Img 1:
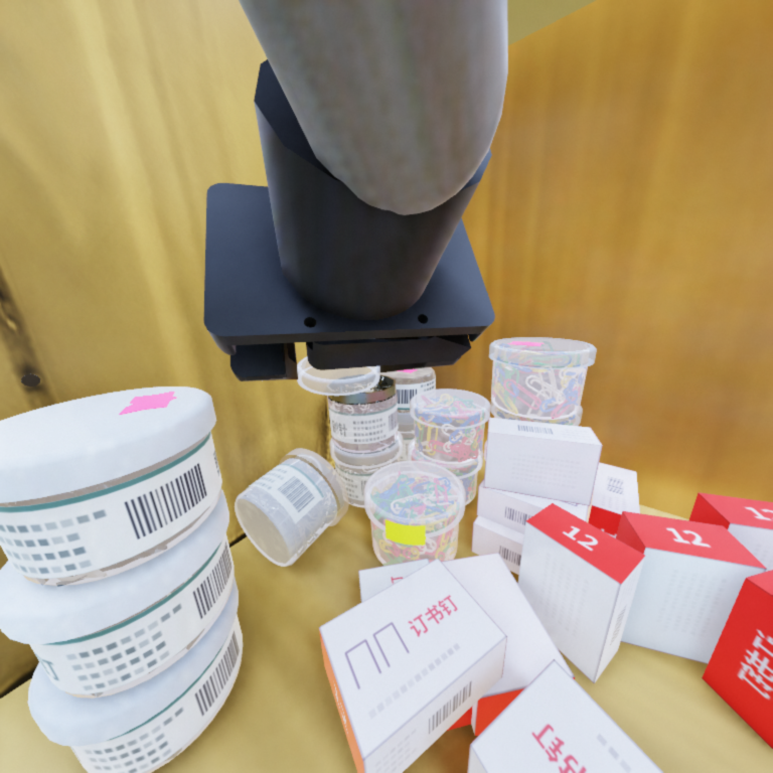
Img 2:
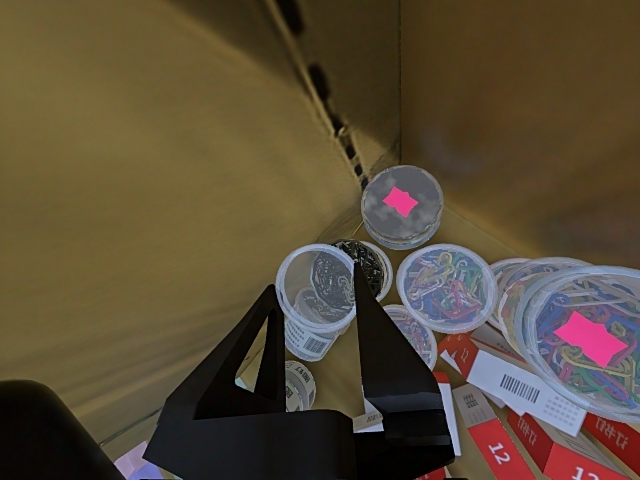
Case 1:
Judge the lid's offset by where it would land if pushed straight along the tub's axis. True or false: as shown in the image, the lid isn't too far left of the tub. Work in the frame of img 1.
False

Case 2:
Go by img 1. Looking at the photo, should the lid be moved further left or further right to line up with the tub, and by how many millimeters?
Further right, 15 mm

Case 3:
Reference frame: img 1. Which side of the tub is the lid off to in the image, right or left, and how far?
Left, 15 mm

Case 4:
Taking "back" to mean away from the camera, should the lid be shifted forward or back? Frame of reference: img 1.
back

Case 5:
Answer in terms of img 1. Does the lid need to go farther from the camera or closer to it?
Farther from the camera, by 6 mm.

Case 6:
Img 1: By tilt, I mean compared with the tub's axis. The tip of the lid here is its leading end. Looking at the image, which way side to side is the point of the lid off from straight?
Left

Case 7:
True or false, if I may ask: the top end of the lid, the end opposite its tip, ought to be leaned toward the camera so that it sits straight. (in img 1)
False
